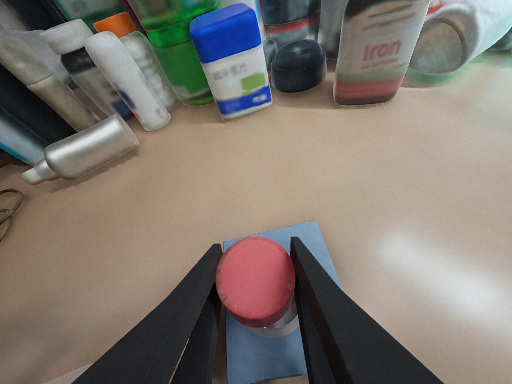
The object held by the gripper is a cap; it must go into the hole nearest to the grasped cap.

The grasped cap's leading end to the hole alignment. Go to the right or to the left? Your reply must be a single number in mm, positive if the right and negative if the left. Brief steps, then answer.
Leading end at [257, 284], hole at [270, 288]
Gap along the axis ≈ 15.7 mm
Pushed straight in, it lands at [264, 291]
Its miss has a component of 6.1 px to the left
Scale that way ≈ 1.9 px/mm
Offset = 6.1 / 1.9 = 3.2 mm
Final answer: 3.2

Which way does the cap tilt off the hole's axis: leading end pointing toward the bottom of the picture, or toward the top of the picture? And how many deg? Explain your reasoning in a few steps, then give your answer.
Leading end at [257, 284]
10 mm back along its center line: [256, 277]
If it were straight, that would be at [252, 279]
The difference has a component of 1.9 px toward the top of the picture
At about 2.58 px/mm, that's 1.9 / 2.58 = 0.7 mm
Its rear end leans asin(0.7 / 10) = 4° that way, so its leading end points toward the bottom of the picture
Final answer: down, 4°

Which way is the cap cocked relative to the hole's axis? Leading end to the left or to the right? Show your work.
Leading end at [257, 284]
10 mm back along its center line: [256, 277]
If it were straight, that would be at [252, 279]
The difference has a component of 3.5 px to the right
At about 2.35 px/mm, that's 3.5 / 2.35 = 1.5 mm
Its rear end leans asin(1.5 / 10) = 9° that way, so its leading end points to the left
Final answer: left

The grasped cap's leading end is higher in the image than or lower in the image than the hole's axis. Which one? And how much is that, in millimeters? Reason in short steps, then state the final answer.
Leading end at [257, 284], hole at [270, 288]
Gap along the axis ≈ 15.7 mm
Pushed straight in, it lands at [264, 291]
Its miss has a component of 2.0 px toward the bottom of the picture
Scale that way ≈ 2.13 px/mm
Offset = 2.0 / 2.13 = 0.9 mm
Final answer: lower, 0.9 mm
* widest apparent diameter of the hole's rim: 73 px
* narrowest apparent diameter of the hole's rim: 64 px
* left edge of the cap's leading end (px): [222, 284]
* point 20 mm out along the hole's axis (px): [262, 279]
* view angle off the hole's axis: 14°
